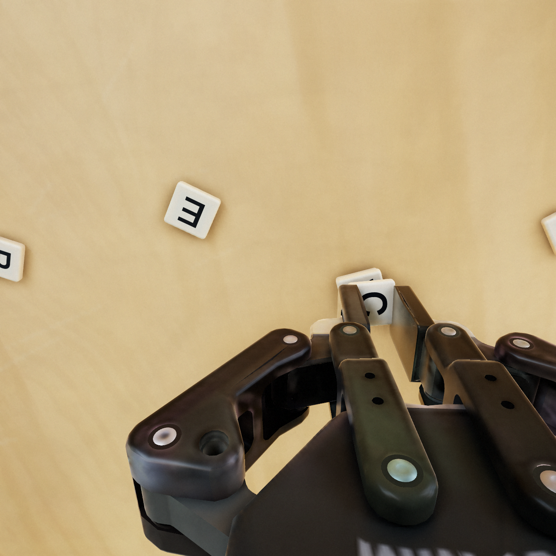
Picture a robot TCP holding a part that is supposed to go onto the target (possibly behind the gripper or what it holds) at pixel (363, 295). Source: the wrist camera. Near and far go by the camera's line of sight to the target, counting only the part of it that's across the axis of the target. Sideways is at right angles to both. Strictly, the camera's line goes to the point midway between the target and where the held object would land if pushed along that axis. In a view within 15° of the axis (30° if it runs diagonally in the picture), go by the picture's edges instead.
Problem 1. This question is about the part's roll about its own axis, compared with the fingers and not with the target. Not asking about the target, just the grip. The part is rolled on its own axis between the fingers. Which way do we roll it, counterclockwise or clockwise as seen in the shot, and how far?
Clockwise, 6°
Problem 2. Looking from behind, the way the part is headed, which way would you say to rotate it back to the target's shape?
Counterclockwise.
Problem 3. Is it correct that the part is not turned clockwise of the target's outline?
No
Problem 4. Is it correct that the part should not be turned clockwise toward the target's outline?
Yes
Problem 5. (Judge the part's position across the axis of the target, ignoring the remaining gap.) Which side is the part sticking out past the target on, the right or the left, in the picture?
right
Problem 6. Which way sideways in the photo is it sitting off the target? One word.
right
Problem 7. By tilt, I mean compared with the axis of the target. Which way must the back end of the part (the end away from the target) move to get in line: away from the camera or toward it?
Away from the camera
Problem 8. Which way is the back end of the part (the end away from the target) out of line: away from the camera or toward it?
Toward it
